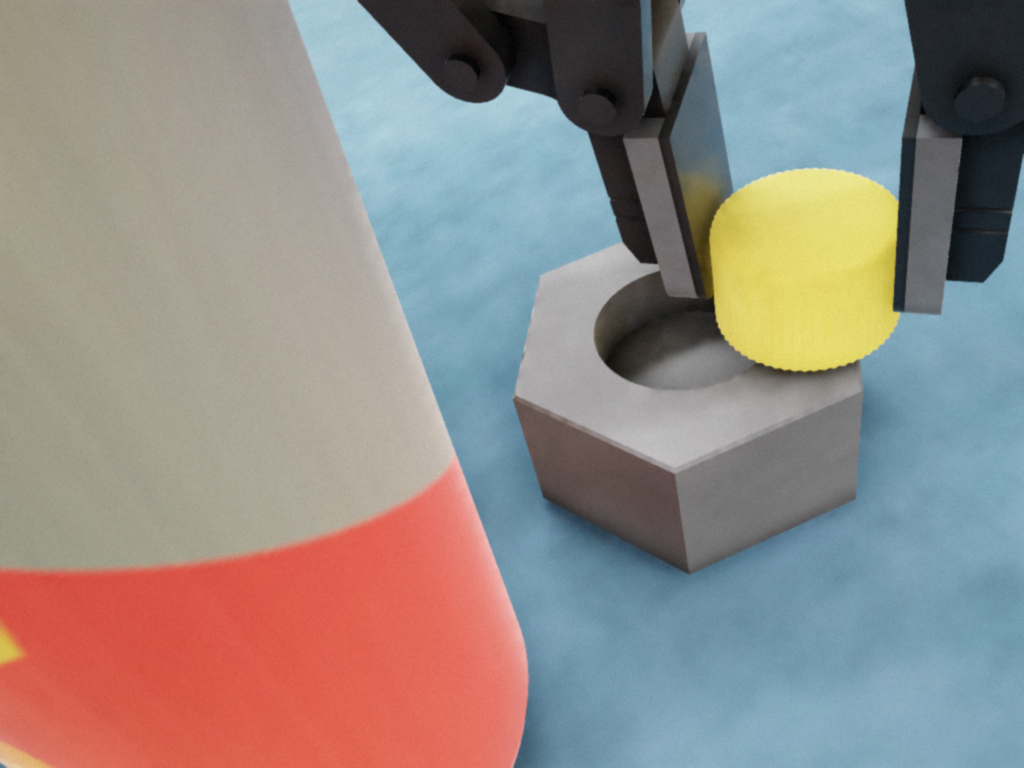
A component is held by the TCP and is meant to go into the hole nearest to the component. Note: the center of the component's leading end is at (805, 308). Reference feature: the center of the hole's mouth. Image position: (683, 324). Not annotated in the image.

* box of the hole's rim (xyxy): [593, 266, 776, 390]
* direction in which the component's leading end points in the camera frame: [0.22, 0.67, 0.71]
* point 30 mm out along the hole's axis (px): (666, 179)
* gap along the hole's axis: 1 mm
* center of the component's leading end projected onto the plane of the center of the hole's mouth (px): (805, 313)
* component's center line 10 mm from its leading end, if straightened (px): (805, 262)

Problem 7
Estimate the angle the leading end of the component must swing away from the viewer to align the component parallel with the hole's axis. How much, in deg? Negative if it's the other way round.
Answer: -1

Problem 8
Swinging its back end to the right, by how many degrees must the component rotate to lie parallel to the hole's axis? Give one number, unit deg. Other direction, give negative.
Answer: 1

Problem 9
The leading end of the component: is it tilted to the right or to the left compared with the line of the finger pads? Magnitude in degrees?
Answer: left, 1°

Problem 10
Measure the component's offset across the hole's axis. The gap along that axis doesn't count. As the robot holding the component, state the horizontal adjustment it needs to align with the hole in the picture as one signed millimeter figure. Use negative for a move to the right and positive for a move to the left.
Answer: +20 mm
